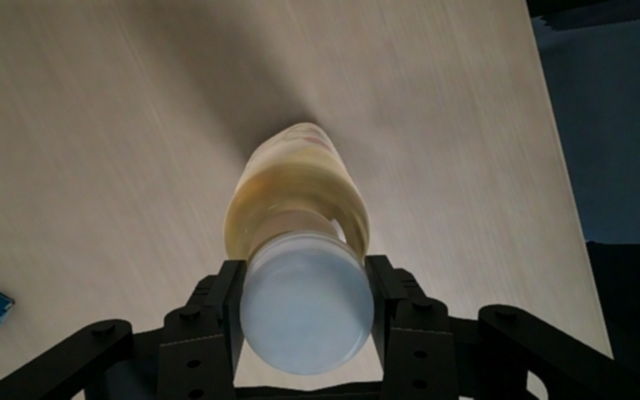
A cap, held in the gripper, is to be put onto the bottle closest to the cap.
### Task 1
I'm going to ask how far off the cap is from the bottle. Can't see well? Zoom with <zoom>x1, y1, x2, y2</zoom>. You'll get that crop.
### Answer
<zoom>210, 160, 440, 390</zoom>
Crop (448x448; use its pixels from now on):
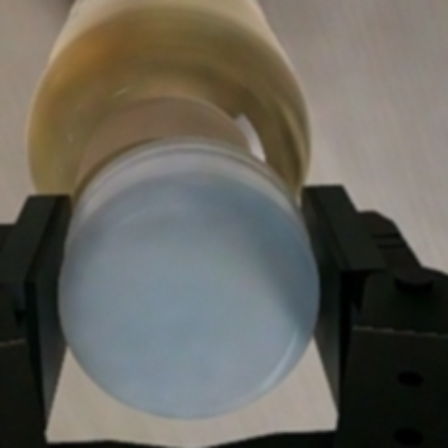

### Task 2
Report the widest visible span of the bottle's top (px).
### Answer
203

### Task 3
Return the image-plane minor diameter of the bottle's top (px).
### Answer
185

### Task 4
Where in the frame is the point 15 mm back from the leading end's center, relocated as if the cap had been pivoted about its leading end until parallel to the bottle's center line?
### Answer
[188, 297]

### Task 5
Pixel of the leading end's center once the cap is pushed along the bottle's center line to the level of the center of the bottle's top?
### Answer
[187, 242]

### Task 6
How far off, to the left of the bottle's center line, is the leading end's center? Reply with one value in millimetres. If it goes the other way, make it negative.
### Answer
-3.6

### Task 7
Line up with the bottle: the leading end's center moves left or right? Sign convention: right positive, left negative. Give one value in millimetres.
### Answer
-3.6

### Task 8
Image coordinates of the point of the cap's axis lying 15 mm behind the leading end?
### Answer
[189, 290]

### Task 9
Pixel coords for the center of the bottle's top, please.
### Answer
[166, 233]

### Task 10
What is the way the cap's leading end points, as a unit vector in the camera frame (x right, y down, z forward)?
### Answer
[-0.05, -0.19, 0.98]

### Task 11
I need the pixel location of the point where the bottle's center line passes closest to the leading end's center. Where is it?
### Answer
[166, 243]

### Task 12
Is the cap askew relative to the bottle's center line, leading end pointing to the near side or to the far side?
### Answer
far side

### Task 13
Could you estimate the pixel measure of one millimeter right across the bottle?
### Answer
5.8

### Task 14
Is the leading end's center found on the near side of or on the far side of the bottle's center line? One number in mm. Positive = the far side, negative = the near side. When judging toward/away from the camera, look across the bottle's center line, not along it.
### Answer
+1.7

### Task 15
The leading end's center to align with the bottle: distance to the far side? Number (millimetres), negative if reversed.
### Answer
-1.7

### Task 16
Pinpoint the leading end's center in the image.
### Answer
[187, 252]
